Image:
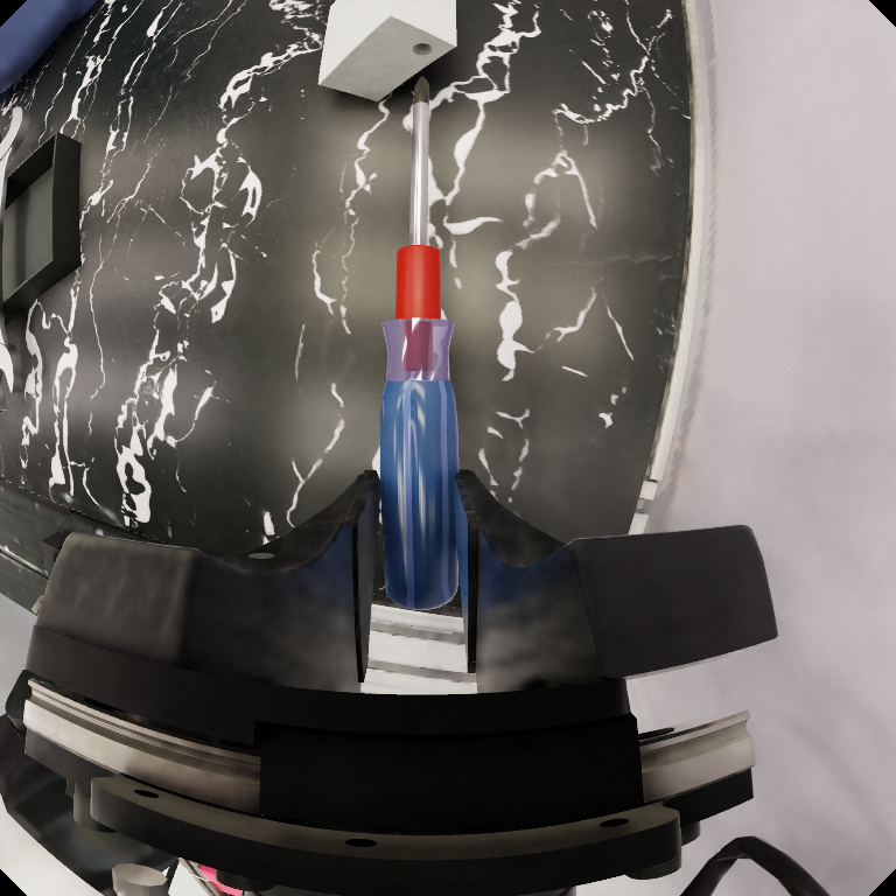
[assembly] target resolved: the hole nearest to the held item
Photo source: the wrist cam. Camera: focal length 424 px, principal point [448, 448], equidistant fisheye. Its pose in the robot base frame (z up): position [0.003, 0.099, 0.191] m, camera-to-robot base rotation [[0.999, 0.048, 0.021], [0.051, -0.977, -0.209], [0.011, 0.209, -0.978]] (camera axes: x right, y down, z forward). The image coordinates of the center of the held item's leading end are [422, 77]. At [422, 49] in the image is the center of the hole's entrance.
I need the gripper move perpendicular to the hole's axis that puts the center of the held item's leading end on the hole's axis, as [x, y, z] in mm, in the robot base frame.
[-0.3, 0.0, -2.6]
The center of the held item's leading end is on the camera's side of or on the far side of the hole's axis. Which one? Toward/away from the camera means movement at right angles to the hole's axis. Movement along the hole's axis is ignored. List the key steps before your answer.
Leading end at [422, 77], hole at [422, 49]
Gap along the axis ≈ 18.7 mm
Pushed straight in, it lands at [422, 45]
Its miss has a component of 3.8 px towards the camera
Scale that way ≈ 1.43 px/mm
Offset = 3.8 / 1.43 = 2.7 mm
Answer: camera's side
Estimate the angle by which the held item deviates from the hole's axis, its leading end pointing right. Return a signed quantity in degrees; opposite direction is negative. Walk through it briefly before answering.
Leading end at [422, 77]
50 mm back along its center line: [419, 179]
If it were straight, that would be at [420, 182]
The difference has a component of 0.9 px left
At about 2.85 px/mm, that's 0.9 / 2.85 = 0.3 mm
Its back end leans asin(0.3 / 50) = 0° that way
Answer: 0
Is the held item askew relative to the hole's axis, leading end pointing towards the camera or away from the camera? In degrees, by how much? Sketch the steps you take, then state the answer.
Leading end at [422, 77]
50 mm back along its center line: [419, 179]
If it were straight, that would be at [420, 182]
The difference has a component of 2.6 px towards the camera
At about 1.09 px/mm, that's 2.6 / 1.09 = 2.4 mm
Its back end leans asin(2.4 / 50) = 3° that way, so its leading end points away from the camera
Answer: away, 3°
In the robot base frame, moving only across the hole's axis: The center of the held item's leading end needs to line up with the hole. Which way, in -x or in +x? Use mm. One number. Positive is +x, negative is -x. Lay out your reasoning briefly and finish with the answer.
Move right ≈ -0.1 mm, along [1.00, 0.06, -0.05]
Move away from the camera ≈ 2.6 mm, along [-0.05, 0.00, -1.00]
x: -0.1 × 1.0 + 2.6 × -0.05 = -0.2 mm
Answer: -0.2
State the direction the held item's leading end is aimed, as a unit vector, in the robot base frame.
[-0.05, 1.00, -0.05]
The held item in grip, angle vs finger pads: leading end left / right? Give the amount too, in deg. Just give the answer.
0°
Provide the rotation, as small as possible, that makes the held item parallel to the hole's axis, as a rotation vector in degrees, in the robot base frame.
[3, 0, 0]
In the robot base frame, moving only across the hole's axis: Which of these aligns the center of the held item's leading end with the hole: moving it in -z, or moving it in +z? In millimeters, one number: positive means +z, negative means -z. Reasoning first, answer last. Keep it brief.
Move right ≈ -0.1 mm, along [1.00, 0.06, -0.05]
Move away from the camera ≈ 2.6 mm, along [-0.05, 0.00, -1.00]
z: -0.1 × -0.05 + 2.6 × -1.0 = -2.6 mm
Answer: -2.6
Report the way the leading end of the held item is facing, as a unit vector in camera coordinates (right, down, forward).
[0.00, -0.99, -0.16]
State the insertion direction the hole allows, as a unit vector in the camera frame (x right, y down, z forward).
[0.00, -0.98, -0.21]
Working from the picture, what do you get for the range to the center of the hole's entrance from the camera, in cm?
20.0 cm
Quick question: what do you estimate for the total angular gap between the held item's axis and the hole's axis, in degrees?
3°
